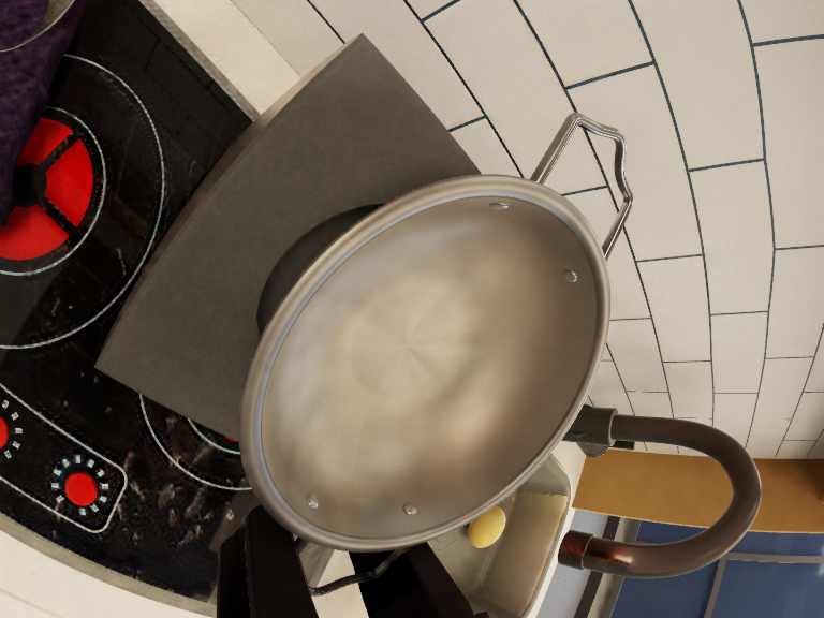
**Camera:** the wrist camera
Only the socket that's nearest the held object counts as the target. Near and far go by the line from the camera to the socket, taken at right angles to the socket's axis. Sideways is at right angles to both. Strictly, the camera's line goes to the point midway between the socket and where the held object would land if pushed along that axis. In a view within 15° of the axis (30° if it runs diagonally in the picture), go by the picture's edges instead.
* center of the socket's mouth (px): [381, 323]
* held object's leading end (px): [406, 344]
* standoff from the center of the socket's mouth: 16.4 mm
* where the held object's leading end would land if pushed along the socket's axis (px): [389, 313]
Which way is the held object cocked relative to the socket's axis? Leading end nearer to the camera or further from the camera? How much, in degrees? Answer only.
further, 3°
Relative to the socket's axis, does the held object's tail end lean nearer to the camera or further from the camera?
nearer
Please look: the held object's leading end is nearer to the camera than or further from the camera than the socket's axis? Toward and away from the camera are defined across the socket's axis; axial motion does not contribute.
nearer
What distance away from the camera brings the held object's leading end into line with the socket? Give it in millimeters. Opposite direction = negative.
1.9
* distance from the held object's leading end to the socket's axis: 3.9 mm
